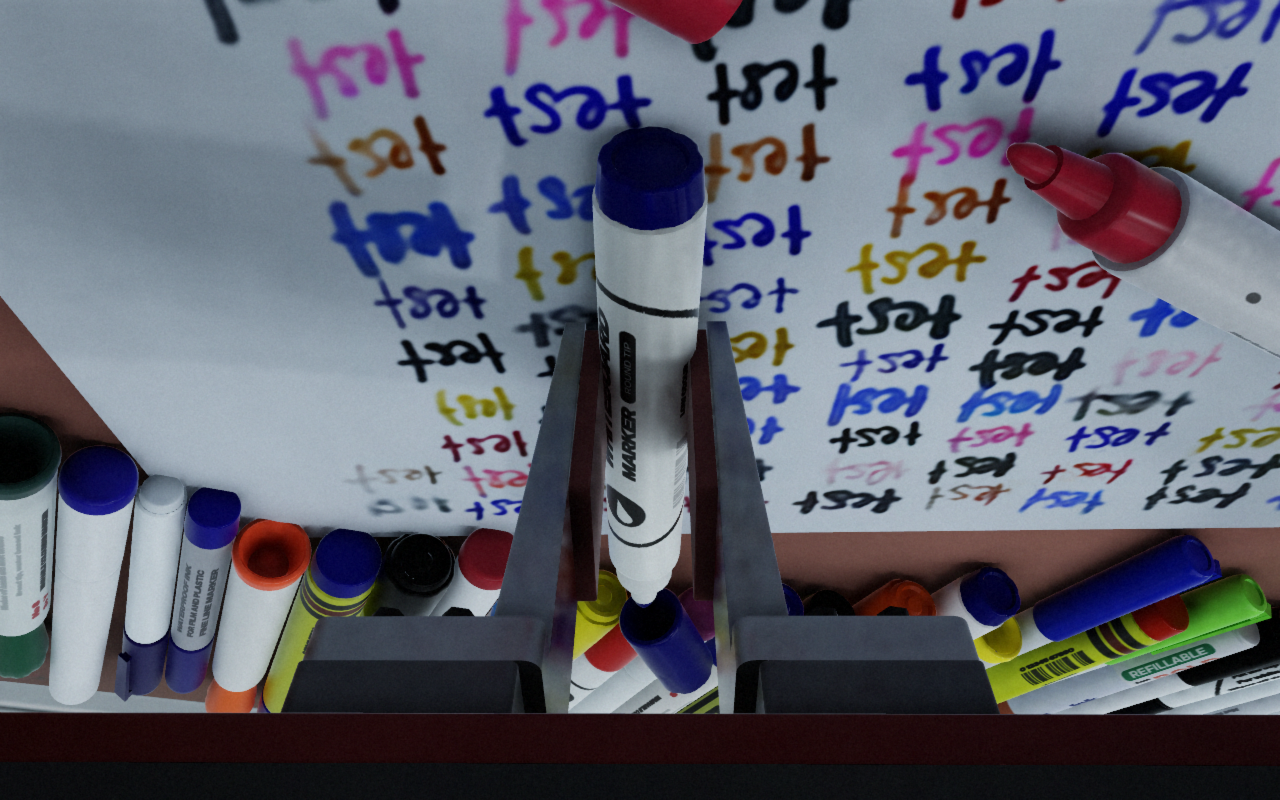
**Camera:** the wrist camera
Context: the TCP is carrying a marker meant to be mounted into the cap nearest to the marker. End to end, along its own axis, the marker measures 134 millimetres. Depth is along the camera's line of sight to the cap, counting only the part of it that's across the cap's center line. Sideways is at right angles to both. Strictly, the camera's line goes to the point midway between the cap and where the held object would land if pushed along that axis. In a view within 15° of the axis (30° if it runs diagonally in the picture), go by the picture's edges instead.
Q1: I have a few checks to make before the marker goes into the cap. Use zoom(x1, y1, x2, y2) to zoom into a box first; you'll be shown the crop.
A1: zoom(560, 530, 690, 660)
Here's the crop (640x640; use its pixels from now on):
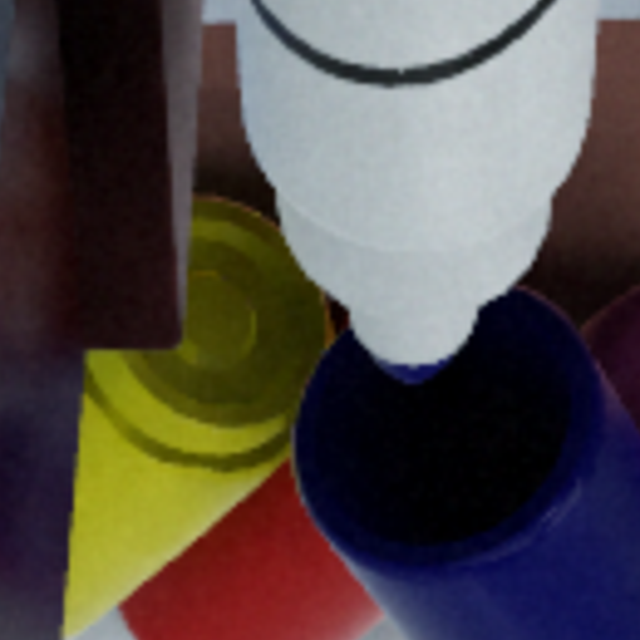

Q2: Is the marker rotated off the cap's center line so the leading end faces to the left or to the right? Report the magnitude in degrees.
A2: left, 15°

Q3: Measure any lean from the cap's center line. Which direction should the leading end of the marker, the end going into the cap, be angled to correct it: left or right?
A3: right

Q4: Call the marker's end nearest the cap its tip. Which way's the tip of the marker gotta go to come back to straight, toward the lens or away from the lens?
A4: Toward
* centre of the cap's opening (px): (441, 419)
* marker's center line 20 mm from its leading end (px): (414, 174)
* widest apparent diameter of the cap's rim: 273 px
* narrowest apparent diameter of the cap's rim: 232 px
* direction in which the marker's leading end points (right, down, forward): [0.00, 0.62, 0.79]
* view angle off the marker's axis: 26°
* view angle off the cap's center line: 32°
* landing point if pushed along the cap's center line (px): (444, 417)
